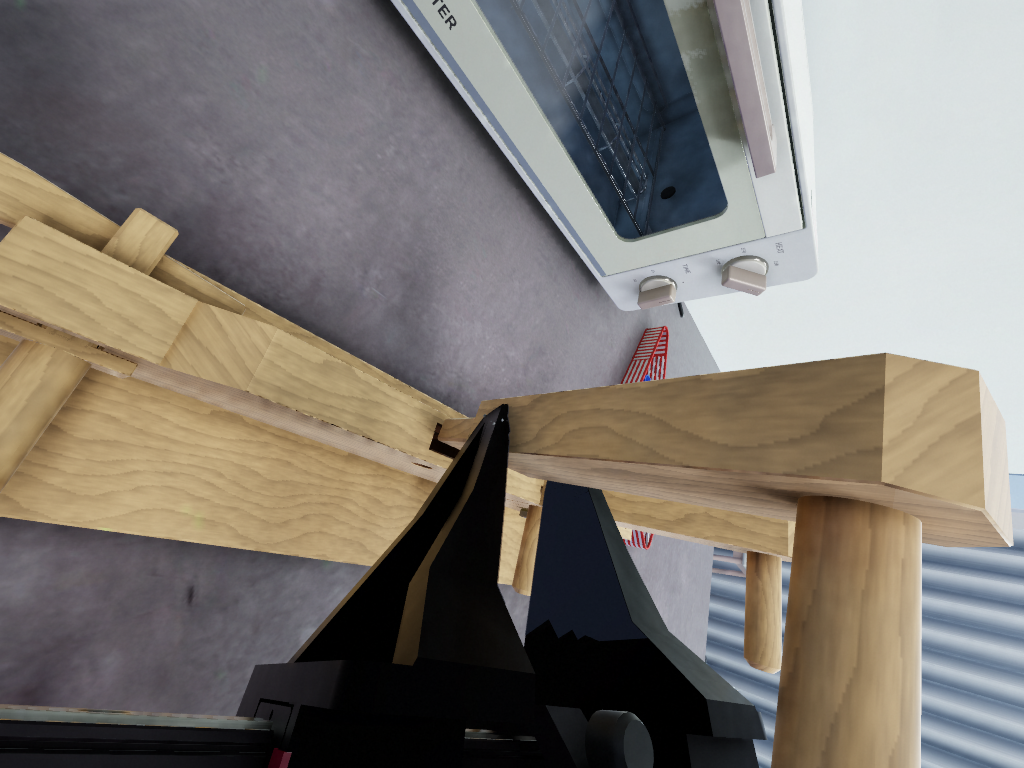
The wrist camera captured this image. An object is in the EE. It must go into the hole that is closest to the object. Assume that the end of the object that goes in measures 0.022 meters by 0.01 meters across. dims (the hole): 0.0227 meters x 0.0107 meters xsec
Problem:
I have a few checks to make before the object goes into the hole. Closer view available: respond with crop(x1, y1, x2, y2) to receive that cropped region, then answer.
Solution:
crop(390, 300, 710, 620)
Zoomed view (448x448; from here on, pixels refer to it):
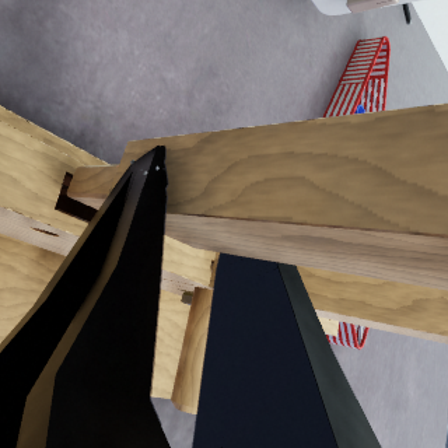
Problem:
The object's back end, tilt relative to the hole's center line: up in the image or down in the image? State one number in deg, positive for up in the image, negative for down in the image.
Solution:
0
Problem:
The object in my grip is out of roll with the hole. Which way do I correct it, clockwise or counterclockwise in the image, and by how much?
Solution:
Counterclockwise, by 2°.
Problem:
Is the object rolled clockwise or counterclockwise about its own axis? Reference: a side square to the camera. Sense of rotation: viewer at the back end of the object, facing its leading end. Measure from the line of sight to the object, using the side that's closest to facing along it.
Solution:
clockwise
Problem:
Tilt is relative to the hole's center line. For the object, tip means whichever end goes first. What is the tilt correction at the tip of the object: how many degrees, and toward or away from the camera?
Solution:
17° toward the camera
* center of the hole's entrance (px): [88, 202]
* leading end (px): [100, 193]
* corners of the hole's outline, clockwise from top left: [67, 173], [116, 197], [107, 230], [55, 208]
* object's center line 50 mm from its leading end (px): [193, 197]
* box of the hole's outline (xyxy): [55, 173, 116, 230]
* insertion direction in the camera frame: [-0.77, 0.05, 0.64]
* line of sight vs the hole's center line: 42°
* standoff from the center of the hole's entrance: 5.8 mm
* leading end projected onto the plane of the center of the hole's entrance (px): [87, 192]
